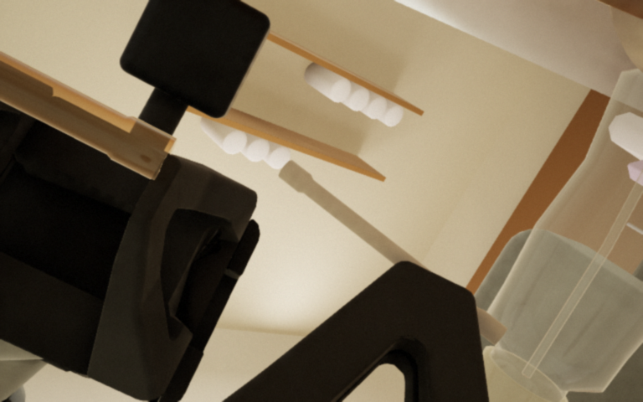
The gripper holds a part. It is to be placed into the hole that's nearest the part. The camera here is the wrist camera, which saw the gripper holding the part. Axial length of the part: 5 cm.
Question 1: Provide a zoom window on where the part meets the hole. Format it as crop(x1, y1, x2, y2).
crop(90, 0, 490, 400)
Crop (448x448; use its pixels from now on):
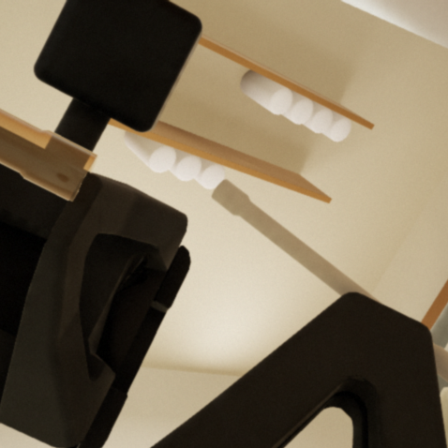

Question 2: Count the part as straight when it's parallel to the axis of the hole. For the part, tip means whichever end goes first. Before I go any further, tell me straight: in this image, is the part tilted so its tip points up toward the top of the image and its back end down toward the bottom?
Yes

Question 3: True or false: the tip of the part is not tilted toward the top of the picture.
False

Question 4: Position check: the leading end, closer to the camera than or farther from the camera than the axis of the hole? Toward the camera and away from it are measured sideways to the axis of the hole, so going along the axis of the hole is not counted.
closer

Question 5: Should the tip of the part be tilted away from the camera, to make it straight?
No

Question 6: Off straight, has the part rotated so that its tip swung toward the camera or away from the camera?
Away from the camera
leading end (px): (218, 188)
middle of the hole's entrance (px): (84, 178)
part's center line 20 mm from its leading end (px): (310, 259)
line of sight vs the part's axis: 73°
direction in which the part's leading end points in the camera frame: [-0.77, -0.60, 0.22]
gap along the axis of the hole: 21 mm
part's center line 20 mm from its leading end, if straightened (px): (323, 236)
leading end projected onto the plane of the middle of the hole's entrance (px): (102, 135)
